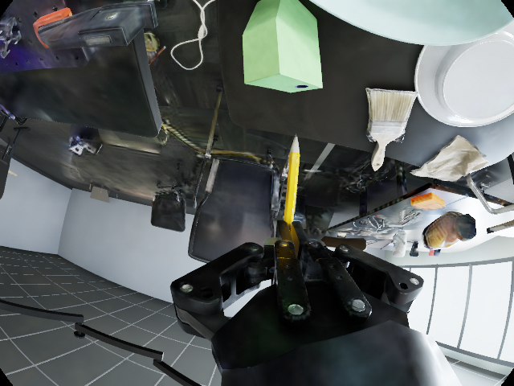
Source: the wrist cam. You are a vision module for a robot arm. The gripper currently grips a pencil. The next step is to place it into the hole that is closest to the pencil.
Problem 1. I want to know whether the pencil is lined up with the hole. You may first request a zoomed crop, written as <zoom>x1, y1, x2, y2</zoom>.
<zoom>250, 60, 360, 170</zoom>
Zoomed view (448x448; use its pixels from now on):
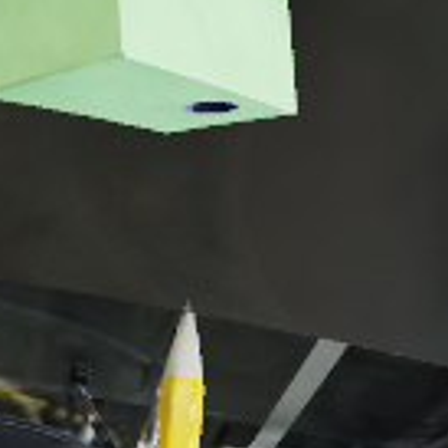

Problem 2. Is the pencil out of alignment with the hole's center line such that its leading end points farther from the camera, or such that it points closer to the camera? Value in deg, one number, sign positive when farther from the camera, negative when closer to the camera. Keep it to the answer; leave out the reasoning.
0

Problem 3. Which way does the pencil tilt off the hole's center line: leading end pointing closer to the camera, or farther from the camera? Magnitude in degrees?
0 deg

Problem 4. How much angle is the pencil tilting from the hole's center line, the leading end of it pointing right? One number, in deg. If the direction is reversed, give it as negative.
6

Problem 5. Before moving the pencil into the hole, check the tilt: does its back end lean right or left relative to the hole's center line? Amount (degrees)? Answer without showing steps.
6 deg left

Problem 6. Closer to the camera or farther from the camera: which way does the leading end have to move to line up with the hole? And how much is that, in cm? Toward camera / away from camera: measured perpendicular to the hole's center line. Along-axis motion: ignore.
Can't tell exactly from this view: somewhere between 1.10 cm closer and 0.00 cm. I'd look again from closer, or from another side.

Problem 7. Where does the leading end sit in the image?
(188, 299)

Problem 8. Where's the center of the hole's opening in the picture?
(210, 108)

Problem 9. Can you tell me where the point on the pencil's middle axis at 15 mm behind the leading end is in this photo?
(182, 383)

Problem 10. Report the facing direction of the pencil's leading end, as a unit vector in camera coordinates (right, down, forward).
[0.05, -0.96, -0.29]

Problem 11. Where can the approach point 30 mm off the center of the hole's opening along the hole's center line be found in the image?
(218, 278)

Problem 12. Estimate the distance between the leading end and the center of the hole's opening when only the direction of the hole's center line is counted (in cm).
3.35

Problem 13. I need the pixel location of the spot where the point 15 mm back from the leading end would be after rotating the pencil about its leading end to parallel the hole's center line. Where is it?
(191, 384)

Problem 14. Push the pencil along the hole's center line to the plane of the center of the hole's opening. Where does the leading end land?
(180, 112)
